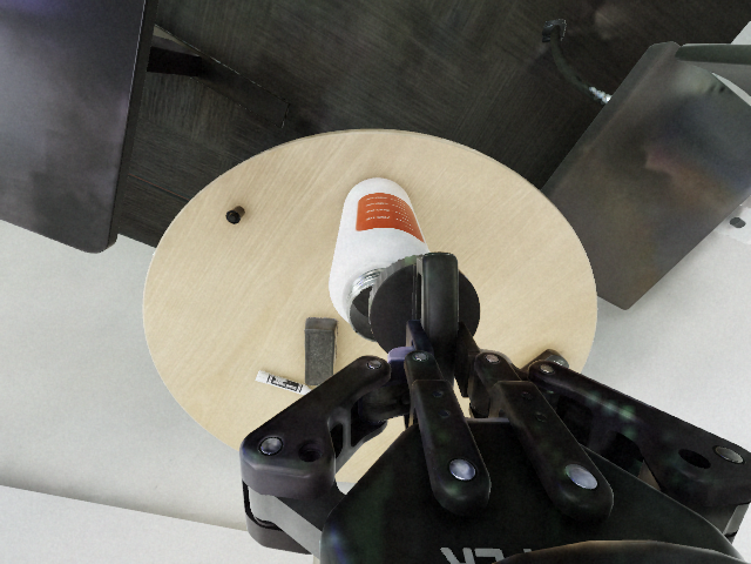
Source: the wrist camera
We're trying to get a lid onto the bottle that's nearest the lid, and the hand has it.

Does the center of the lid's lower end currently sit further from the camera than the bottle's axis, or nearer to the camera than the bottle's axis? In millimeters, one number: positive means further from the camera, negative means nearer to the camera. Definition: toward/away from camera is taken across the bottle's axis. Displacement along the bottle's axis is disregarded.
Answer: -14

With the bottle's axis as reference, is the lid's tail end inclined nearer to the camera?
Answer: yes

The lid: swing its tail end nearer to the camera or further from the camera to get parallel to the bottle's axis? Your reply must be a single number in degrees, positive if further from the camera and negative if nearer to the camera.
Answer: 14

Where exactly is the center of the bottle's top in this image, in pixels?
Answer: x=386, y=314

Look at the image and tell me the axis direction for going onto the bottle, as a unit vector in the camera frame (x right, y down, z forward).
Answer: [-0.02, -0.51, 0.86]

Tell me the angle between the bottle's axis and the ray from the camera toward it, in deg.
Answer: 37

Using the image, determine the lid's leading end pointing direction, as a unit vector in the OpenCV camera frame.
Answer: [-0.02, -0.29, 0.96]

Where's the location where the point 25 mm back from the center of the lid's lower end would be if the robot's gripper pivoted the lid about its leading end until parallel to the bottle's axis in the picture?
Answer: x=425, y=327

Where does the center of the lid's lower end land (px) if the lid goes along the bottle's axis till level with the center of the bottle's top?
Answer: x=417, y=293

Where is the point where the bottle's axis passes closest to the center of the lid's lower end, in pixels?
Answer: x=386, y=326
